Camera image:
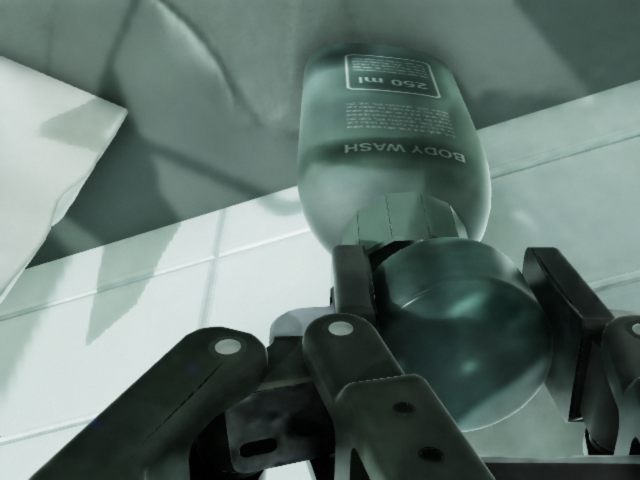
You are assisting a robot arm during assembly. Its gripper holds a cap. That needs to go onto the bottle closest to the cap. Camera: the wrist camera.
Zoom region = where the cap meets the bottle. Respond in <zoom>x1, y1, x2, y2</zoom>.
<zoom>260, 100, 600, 440</zoom>
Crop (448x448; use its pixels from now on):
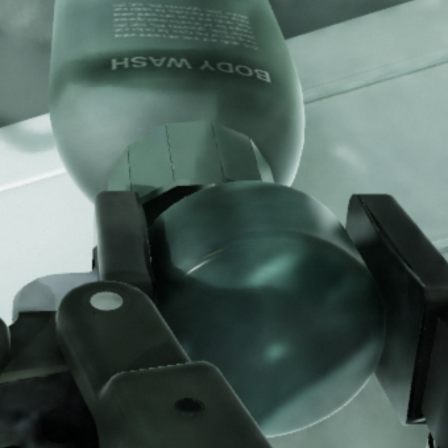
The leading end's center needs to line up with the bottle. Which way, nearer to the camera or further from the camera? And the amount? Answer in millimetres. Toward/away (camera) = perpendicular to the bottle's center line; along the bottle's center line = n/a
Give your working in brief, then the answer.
Leading end at (240, 272), bottle at (198, 251)
Gap along the axis ≈ 11.3 mm
Pushed straight on, it lands at (231, 233)
Its miss has a component of 10.8 px nearer to the camera
Scale that way ≈ 4.35 px/mm
Offset = 10.8 / 4.35 = 2.5 mm
Answer: 2.5 mm further
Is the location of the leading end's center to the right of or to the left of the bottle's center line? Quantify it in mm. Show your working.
Leading end at (240, 272), bottle at (198, 251)
Gap along the axis ≈ 11.3 mm
Pushed straight on, it lands at (231, 233)
Its miss has a component of 35.8 px to the right
Scale that way ≈ 5.54 px/mm
Offset = 35.8 / 5.54 = 6.5 mm
Answer: 6.5 mm right
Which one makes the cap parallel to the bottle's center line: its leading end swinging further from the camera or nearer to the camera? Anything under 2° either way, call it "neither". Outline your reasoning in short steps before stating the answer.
If it were straight, the cap would be seen about 40° from end-on
It's seen about 30° from end-on
Its tail end leans 40 - 30 = 10° nearer to the camera, so its leading end points further from the camera
Answer: nearer
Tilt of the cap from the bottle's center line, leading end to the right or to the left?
left
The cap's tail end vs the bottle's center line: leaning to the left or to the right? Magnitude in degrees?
3° right
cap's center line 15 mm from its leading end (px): (257, 317)
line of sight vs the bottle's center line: 38°
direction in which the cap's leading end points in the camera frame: [-0.02, -0.38, 0.92]
